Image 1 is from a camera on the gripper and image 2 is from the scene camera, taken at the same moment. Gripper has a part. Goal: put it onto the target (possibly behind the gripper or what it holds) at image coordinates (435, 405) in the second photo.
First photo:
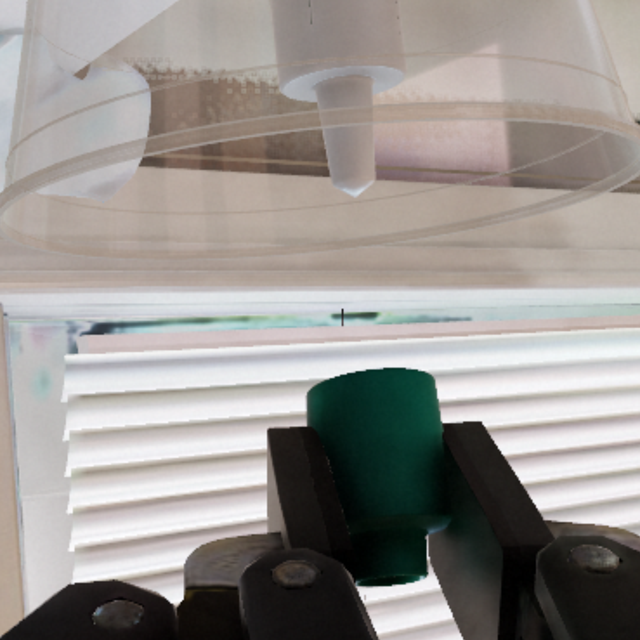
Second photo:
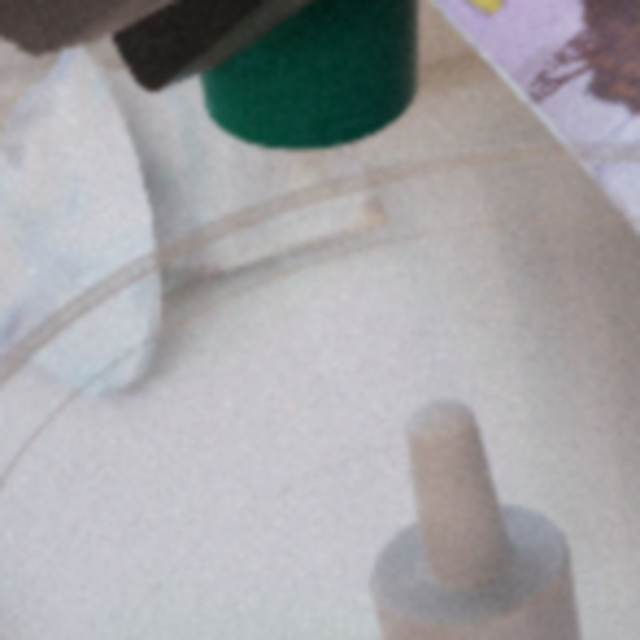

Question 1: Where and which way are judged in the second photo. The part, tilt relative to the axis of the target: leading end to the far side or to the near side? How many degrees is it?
Far side, 12°
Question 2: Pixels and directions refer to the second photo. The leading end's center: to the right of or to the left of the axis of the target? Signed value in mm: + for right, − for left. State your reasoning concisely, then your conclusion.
Leading end at [313, 92], target at [435, 405]
Gap along the axis ≈ 26.4 mm
Pushed straight on, it lands at [393, 387]
Its miss has a component of 37.1 px left
Scale that way ≈ 11.87 px/mm
Offset = 37.1 / 11.87 = 3.1 mm
=> -3.1
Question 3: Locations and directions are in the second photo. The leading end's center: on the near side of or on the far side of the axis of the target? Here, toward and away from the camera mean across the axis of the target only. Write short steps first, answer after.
The second photo: leading end at [313, 92], target at [435, 405]
The first photo: leading end at [369, 385], target at [354, 193]
Let g be the gap along the axis, d the offset away from the second photo's camera, and s the offset to the right in the second photo
s ≈ -3.1 mm
In the second photo it looks 25.1 mm out along the axis: 0.87 g + 0.49 d + 0.01 s = 25.1
In the first photo it looks -0.7 mm across the axis (right is positive): -0.67 d - 0.74 s = -0.7
Solving: g = 26.4 mm, d = 4.5 mm
=> Far side
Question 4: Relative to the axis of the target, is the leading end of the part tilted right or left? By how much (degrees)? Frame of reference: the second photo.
Left, 11°
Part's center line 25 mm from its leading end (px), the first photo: [386, 564]
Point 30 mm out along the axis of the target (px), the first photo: [376, 410]
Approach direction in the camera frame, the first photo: [-0.09, -0.99, 0.10]
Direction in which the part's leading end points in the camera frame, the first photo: [-0.06, -0.93, 0.36]
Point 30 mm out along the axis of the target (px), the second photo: [344, 55]
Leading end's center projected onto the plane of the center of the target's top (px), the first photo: [350, 200]
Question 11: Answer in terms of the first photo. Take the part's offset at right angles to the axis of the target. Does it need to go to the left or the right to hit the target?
right
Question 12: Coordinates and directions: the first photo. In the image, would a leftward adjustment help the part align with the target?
No
